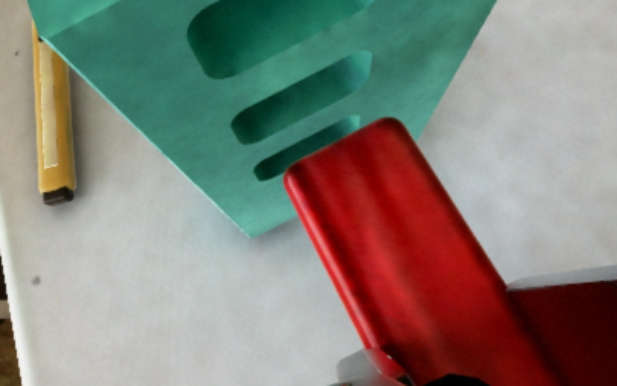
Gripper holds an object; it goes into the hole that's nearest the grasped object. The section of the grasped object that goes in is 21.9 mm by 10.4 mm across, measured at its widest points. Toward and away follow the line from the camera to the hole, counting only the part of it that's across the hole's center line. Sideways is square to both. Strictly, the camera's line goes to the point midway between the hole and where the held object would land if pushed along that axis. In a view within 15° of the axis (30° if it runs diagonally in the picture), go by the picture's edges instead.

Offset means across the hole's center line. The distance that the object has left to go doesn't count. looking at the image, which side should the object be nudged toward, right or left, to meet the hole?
left

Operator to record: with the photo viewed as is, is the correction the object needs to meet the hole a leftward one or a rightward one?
Leftward

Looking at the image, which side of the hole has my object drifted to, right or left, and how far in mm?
Right, 0.7 mm

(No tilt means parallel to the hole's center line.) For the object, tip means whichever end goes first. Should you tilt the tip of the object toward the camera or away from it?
away

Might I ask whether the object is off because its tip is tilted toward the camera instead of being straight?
Yes

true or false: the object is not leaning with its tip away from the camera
true

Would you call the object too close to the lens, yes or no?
Yes

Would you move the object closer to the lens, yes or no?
No

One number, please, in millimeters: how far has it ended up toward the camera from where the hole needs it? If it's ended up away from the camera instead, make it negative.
+2.5 mm
